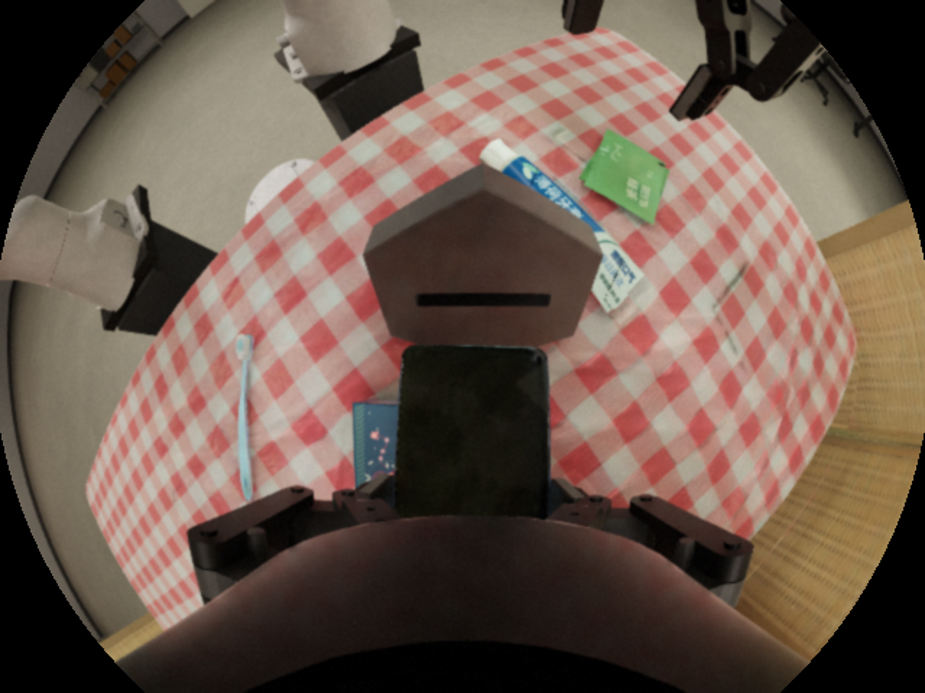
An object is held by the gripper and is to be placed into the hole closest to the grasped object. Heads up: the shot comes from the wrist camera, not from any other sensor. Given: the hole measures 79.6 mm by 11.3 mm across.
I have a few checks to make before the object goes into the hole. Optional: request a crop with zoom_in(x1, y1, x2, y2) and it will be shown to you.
zoom_in(320, 220, 680, 580)
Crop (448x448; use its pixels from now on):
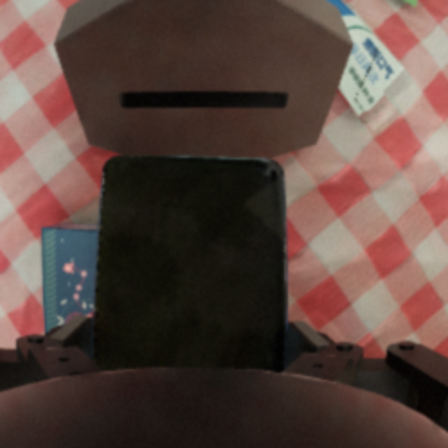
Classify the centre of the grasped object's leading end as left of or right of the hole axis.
left
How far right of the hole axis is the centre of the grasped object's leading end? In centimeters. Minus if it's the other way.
-0.50
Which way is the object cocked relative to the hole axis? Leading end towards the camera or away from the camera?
towards
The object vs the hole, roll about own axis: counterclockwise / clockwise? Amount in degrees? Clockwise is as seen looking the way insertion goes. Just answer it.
1° clockwise
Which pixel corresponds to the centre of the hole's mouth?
[203, 99]
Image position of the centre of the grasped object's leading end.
[193, 158]
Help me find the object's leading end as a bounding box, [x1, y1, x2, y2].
[112, 153, 274, 162]
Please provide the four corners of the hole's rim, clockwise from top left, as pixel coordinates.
[117, 92], [289, 92], [285, 108], [121, 108]
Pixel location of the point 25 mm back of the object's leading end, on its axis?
[192, 216]
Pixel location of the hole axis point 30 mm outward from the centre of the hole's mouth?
[204, 152]
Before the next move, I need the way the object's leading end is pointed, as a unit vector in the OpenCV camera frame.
[0.03, -0.93, 0.37]
